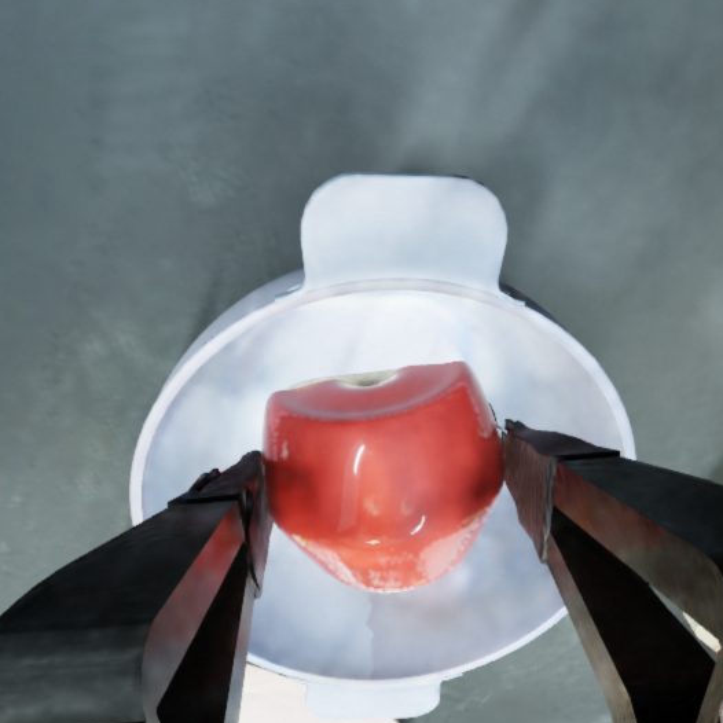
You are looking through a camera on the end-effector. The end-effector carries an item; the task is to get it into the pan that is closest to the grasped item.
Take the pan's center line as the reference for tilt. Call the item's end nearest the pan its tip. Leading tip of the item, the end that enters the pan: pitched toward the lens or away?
Away
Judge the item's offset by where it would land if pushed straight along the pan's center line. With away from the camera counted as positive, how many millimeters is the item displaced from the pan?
-17 mm
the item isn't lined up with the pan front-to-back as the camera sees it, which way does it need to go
back, away from the camera
